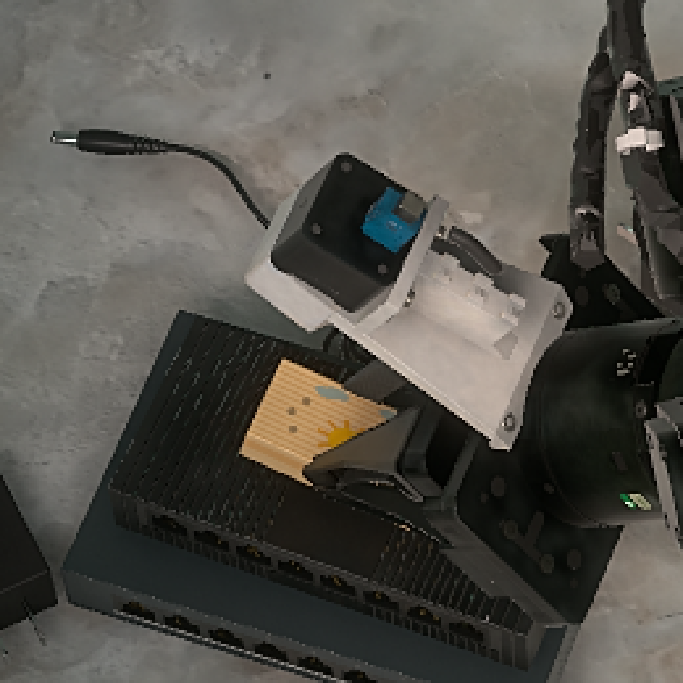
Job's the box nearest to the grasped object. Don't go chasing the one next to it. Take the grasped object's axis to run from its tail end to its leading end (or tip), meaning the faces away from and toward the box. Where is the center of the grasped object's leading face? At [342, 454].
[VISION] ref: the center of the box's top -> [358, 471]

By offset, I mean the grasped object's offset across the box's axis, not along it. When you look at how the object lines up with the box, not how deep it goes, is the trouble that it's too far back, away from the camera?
Yes

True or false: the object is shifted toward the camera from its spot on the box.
False

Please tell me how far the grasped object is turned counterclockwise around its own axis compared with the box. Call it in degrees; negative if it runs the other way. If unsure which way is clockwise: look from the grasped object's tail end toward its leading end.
0.8

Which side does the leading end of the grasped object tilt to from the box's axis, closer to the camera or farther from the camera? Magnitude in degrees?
6.7° farther

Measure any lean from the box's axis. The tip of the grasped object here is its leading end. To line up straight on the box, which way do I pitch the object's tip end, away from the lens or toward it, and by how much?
Toward the lens, 6.7°

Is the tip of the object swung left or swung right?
It's swung left.

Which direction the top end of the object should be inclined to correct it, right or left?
It should be inclined to the left.

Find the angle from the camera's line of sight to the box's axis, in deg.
28.0

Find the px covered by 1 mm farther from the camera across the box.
2.8

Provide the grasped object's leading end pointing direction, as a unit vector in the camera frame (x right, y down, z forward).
[-0.24, 0.44, 0.87]

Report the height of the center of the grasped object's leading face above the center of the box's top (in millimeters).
8.1

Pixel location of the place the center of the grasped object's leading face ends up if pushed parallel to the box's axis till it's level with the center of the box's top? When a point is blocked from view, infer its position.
[343, 466]
